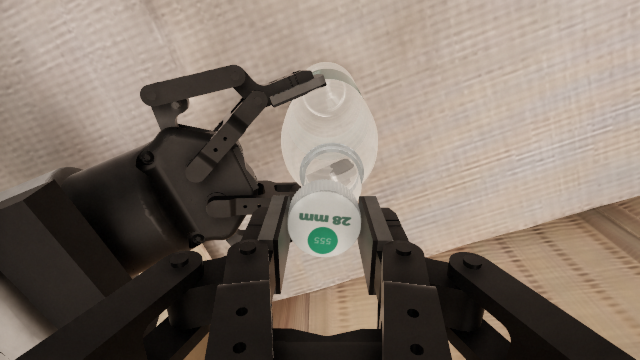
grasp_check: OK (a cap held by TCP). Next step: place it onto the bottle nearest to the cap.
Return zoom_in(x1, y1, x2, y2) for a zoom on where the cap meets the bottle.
zoom_in(260, 140, 400, 280)
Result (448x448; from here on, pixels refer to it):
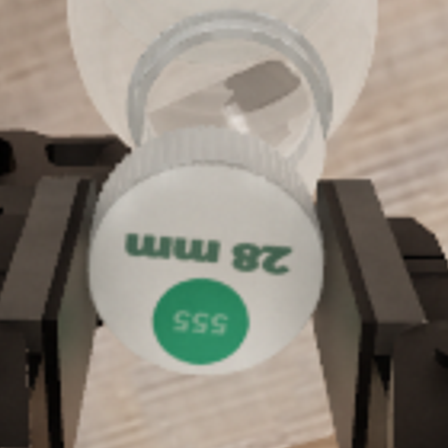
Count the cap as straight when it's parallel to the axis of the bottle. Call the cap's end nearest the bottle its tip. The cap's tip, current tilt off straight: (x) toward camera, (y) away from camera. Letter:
y
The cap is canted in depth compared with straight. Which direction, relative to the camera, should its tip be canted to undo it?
Toward the camera
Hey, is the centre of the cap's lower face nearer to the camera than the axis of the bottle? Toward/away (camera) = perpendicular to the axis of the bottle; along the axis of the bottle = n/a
no
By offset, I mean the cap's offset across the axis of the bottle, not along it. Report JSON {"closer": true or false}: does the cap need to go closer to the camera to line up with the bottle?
{"closer": true}
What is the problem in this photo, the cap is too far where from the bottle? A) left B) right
A
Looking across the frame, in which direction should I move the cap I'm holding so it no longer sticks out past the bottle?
To the right.
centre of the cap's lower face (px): [204, 231]
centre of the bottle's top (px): [233, 156]
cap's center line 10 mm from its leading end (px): [206, 261]
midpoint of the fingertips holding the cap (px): [204, 265]
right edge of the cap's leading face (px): [317, 225]
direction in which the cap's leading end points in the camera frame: [0.00, -0.30, 0.95]
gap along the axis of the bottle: 0.74 cm
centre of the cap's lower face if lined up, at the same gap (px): [234, 181]
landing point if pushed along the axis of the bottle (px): [204, 204]
